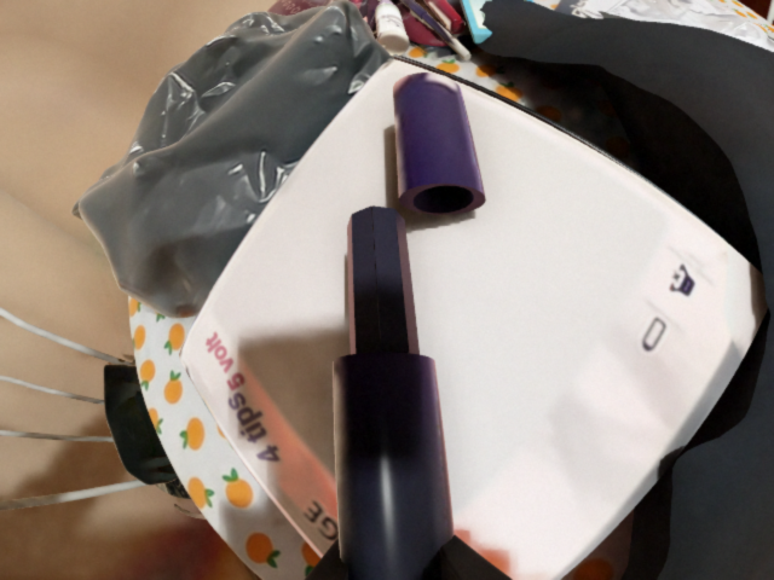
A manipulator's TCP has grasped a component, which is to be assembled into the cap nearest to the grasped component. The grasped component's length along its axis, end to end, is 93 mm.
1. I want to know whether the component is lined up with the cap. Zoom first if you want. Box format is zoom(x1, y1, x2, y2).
zoom(160, 130, 470, 440)
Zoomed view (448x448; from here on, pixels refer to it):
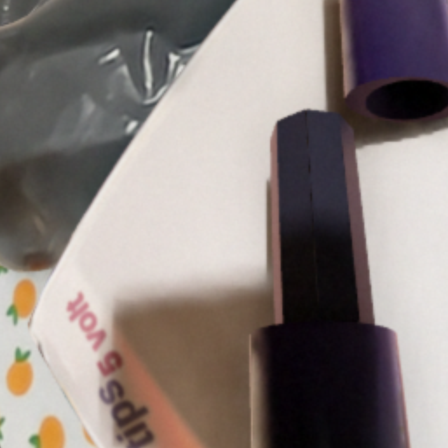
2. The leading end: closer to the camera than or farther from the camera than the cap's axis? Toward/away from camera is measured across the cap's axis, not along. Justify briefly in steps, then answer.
Leading end at (311, 134), cap at (408, 100)
Gap along the axis ≈ 3.9 mm
Pushed straight in, it lands at (310, 113)
Its miss has a component of 5.8 px farther from the camera
Scale that way ≈ 2.71 px/mm
Offset = 5.8 / 2.71 = 2.1 mm
Answer: farther
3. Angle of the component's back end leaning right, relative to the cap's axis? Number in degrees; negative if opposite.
2
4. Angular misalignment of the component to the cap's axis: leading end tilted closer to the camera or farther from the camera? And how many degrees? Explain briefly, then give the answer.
If it were straight, the component would be seen about 66° from end-on
It's seen about 54° from end-on
Its back end leans 66 - 54 = 12° closer to the camera, so its leading end points farther from the camera
Answer: farther, 12°
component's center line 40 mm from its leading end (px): (328, 382)
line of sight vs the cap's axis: 63°
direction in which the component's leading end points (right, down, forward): [-0.07, -0.90, 0.43]
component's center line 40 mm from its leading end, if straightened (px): (322, 385)
